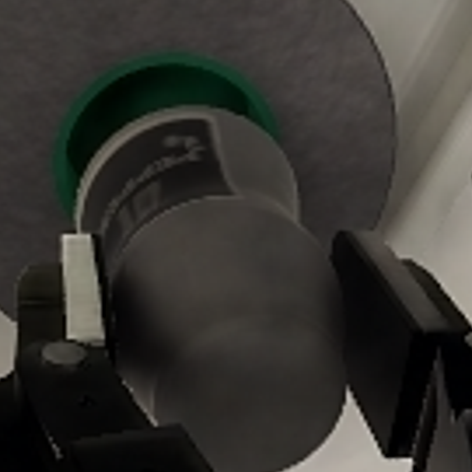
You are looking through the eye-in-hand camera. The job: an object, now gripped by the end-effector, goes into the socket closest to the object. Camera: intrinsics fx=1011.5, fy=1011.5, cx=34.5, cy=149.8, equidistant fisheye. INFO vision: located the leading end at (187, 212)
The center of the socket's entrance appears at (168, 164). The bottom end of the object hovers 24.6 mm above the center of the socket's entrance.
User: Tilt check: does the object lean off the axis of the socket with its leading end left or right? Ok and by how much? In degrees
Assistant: 1° left

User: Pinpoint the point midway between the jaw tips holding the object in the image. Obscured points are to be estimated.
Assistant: (215, 284)

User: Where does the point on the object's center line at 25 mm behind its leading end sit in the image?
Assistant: (207, 268)

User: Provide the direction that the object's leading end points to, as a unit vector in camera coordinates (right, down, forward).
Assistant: [0.00, -0.34, 0.94]

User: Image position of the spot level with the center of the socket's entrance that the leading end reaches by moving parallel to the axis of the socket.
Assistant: (172, 165)

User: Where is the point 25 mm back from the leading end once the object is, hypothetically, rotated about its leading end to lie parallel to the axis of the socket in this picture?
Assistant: (206, 271)
